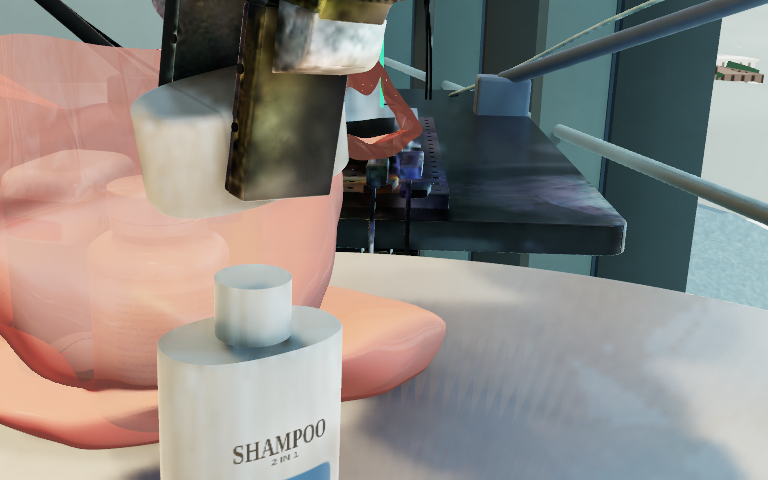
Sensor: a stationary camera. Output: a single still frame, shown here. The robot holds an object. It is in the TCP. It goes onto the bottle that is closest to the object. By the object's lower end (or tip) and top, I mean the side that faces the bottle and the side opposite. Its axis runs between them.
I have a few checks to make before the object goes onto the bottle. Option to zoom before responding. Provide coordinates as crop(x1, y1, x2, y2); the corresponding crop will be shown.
crop(110, 80, 380, 350)
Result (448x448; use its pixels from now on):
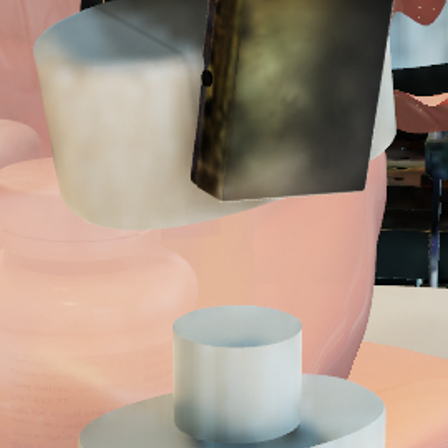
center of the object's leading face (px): [234, 160]
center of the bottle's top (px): [237, 325]
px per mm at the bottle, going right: 7.2
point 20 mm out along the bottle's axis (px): [238, 187]
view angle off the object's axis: 65°
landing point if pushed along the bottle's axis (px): [233, 341]
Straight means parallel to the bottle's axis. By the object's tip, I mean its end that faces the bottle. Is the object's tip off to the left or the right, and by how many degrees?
The right, 7°
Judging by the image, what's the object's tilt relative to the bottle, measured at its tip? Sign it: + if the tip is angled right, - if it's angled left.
7°
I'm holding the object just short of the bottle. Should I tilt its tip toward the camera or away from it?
Toward the camera.
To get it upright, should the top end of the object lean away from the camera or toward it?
away
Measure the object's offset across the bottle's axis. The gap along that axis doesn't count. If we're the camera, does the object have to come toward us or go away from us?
away from us
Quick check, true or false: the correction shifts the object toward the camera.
False
